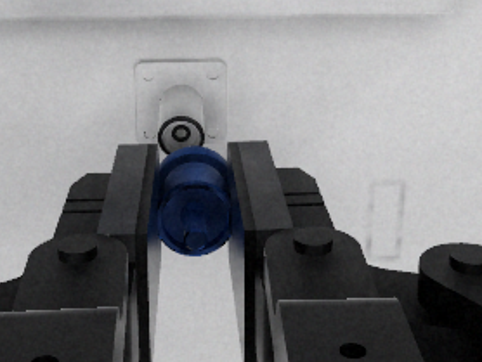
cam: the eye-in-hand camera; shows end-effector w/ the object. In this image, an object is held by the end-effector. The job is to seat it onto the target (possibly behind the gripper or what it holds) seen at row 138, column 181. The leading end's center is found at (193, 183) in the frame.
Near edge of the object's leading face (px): (193, 144)
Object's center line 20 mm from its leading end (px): (194, 233)
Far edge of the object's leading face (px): (194, 220)
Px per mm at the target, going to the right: 5.6
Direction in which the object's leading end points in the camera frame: [-0.06, -0.22, 0.97]
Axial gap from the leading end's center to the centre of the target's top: 3.4 mm
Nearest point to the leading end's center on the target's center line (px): (181, 147)
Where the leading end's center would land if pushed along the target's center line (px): (193, 174)
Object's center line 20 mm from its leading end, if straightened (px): (195, 244)
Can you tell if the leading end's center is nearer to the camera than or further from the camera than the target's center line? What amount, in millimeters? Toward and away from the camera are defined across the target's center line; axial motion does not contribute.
Further, 7.1 mm
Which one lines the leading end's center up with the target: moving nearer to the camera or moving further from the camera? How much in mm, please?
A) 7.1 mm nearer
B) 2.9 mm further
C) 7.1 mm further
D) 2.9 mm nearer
A
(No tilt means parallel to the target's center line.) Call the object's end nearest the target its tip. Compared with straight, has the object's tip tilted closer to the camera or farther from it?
Farther from the camera.
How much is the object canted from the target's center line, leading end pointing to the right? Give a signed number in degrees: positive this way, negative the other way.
0
